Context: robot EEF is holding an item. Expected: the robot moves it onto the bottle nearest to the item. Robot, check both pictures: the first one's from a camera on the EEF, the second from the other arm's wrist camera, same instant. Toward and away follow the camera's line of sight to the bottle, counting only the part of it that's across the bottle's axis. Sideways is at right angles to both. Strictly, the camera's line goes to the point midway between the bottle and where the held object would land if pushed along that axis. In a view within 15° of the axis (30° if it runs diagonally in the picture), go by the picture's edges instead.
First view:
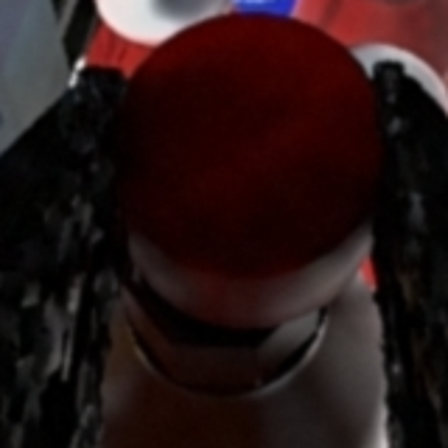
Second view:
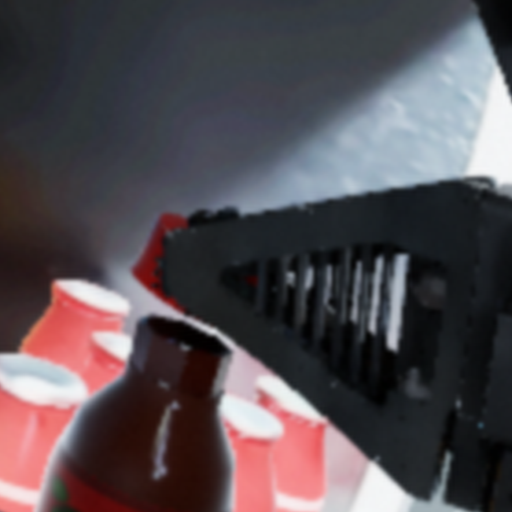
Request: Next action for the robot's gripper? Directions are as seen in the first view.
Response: Tilt the item's top 10.4° farther from the camera, pivoting on its bottom. Shift the item 3.9 mm left and 2.8 mm closer to the camera. Then push it straight on.
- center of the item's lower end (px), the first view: (251, 184)
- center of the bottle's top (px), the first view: (222, 244)
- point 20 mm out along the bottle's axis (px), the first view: (213, 152)
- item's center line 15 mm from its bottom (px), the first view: (249, 133)
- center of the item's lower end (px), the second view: (186, 297)
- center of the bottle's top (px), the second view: (185, 334)
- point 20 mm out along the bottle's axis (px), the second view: (205, 259)
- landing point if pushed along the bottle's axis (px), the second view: (178, 327)
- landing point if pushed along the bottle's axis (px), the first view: (253, 219)
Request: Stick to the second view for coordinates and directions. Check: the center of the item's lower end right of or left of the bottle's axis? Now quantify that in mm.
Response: left, 2.2 mm
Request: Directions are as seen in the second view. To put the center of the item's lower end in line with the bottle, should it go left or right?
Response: right
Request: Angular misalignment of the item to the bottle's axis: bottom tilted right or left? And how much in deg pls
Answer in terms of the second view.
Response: left, 10.3°
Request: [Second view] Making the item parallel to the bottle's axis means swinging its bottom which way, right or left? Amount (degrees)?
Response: right, 10.3°
